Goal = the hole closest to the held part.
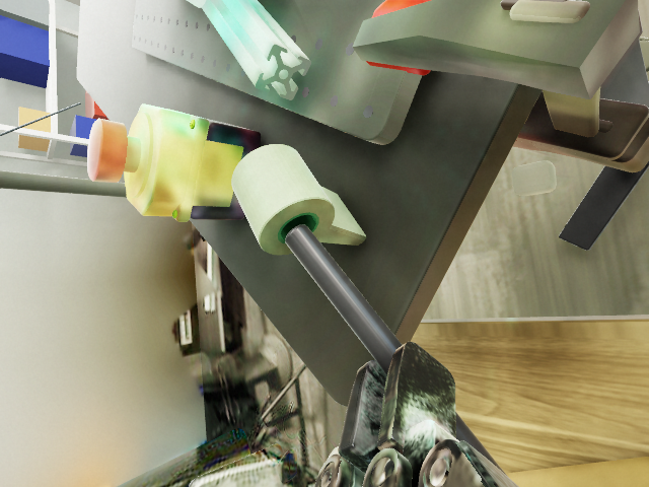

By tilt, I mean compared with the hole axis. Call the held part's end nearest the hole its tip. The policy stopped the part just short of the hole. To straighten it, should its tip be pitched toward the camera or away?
Its tip should be pitched away from the camera.
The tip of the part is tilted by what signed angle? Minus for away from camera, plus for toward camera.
+13°
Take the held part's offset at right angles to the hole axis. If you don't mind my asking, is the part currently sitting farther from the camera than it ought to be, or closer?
closer
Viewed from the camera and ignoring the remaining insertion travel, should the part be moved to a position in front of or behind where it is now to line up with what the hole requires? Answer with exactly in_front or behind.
behind
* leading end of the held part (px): x=294, y=231
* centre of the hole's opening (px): x=298, y=228
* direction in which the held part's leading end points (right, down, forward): [-0.61, -0.75, 0.25]
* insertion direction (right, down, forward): [-0.45, -0.75, 0.48]
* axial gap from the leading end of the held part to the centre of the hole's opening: 2.6 mm
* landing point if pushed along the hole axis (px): x=291, y=226
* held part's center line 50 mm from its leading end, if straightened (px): x=355, y=340
